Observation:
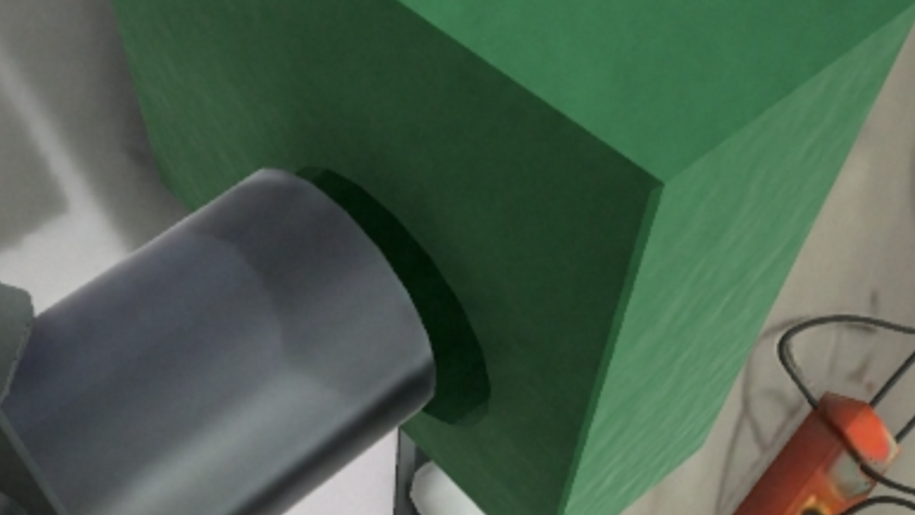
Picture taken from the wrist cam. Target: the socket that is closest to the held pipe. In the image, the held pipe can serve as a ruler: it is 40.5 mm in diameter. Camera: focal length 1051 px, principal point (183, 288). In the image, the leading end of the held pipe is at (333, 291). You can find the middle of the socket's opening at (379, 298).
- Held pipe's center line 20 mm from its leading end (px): (223, 370)
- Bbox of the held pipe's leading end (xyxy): [245, 168, 434, 409]
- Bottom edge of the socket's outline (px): (471, 427)
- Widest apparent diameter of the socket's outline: 310 px
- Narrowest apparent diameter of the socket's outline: 113 px
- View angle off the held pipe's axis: 68°
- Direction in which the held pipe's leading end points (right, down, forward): [0.80, -0.54, 0.26]
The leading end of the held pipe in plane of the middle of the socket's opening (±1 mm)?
No
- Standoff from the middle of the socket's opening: 9 mm
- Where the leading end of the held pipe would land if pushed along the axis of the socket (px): (379, 259)
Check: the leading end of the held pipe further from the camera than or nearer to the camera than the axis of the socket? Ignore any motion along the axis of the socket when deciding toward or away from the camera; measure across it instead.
Nearer
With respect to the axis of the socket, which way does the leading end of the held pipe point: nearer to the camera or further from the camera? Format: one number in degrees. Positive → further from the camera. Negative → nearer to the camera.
2
